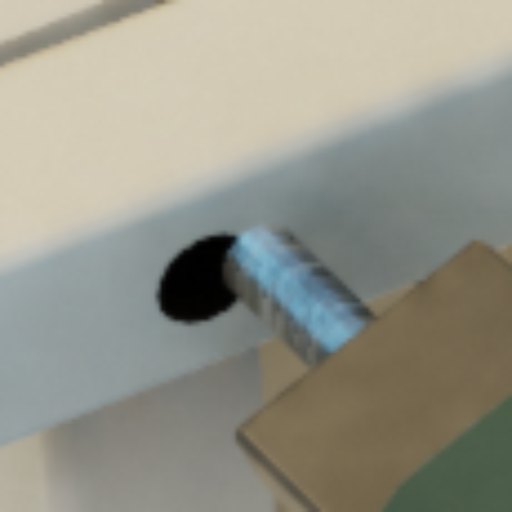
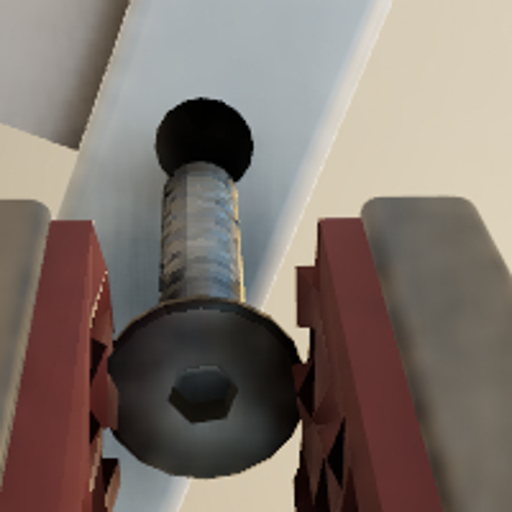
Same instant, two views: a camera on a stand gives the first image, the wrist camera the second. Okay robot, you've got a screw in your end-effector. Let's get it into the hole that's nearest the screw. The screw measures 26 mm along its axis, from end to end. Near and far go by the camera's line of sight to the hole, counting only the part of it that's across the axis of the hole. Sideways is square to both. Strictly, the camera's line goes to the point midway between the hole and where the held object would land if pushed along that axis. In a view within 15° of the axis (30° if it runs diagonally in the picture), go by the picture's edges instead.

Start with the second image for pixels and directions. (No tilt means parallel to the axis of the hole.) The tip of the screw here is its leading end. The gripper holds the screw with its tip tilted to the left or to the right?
The tip is tilted to the left.
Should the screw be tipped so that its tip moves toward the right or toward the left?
Its tip should move toward the right.
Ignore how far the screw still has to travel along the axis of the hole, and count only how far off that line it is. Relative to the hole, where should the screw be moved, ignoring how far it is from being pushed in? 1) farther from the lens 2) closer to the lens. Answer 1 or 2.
2
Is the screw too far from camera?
Yes
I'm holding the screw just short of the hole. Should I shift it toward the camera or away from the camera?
I should shift it toward the camera.
